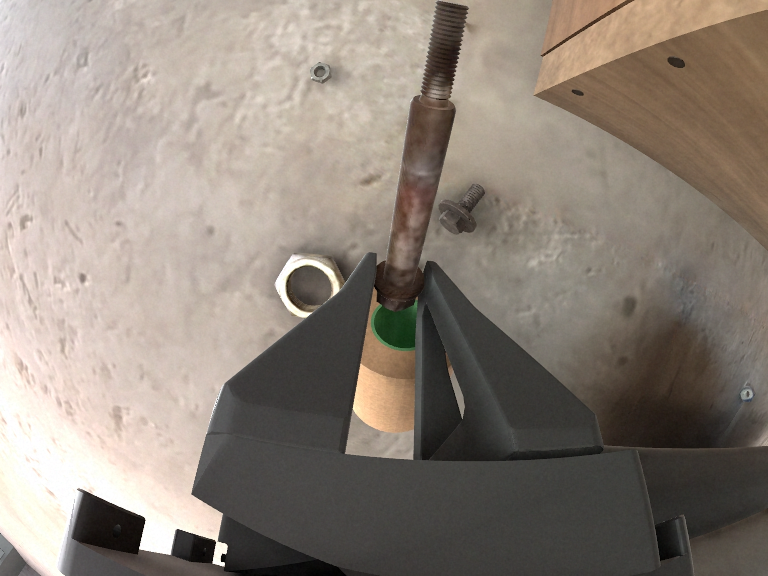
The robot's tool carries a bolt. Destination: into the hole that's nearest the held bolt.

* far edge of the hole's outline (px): [406, 299]
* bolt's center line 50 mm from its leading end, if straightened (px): [406, 167]
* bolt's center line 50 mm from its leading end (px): [420, 171]
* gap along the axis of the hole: 14.1 mm
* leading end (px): [395, 296]
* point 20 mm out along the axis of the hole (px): [409, 287]
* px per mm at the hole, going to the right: 2.7
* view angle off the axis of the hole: 36°

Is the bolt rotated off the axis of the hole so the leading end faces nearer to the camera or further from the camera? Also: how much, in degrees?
further, 1°

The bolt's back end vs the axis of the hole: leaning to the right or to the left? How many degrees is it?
right, 4°

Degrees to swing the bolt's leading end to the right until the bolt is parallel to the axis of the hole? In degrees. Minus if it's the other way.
4
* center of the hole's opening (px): [404, 322]
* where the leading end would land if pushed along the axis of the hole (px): [392, 320]
